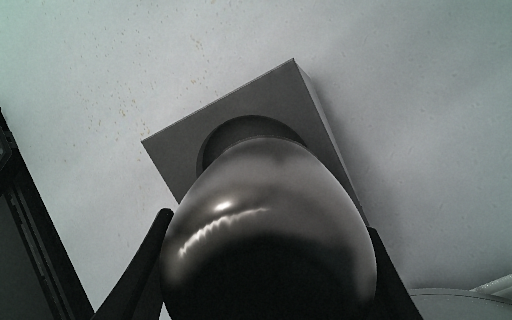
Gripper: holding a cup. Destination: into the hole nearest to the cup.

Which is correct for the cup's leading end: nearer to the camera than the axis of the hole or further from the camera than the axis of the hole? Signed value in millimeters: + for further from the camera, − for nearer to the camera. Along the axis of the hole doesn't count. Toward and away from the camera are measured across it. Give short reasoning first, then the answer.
Leading end at (266, 197), hole at (253, 175)
Gap along the axis ≈ 19.4 mm
Pushed straight in, it lands at (269, 184)
Its miss has a component of 3.6 px further from the camera
Scale that way ≈ 1.51 px/mm
Offset = 3.6 / 1.51 = 2.4 mm
Final answer: +2.4

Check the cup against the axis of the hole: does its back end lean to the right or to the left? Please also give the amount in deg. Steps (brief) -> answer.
Leading end at (266, 197)
50 mm back along its center line: (266, 257)
If it were straight, that would be at (252, 253)
The difference has a component of 13.8 px to the right
At about 2.74 px/mm, that's 13.8 / 2.74 = 5.0 mm
Its back end leans asin(5.0 / 50) = 6° that way, so its leading end points to the left
Final answer: 6° right

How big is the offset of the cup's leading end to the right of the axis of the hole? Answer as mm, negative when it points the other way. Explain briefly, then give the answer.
Leading end at (266, 197), hole at (253, 175)
Gap along the axis ≈ 19.4 mm
Pushed straight in, it lands at (269, 184)
Its miss has a component of 18.2 px to the right
Scale that way ≈ 1.62 px/mm
Offset = 18.2 / 1.62 = 11.2 mm
Final answer: +11.2
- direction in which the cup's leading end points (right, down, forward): [0.04, -0.30, 0.95]
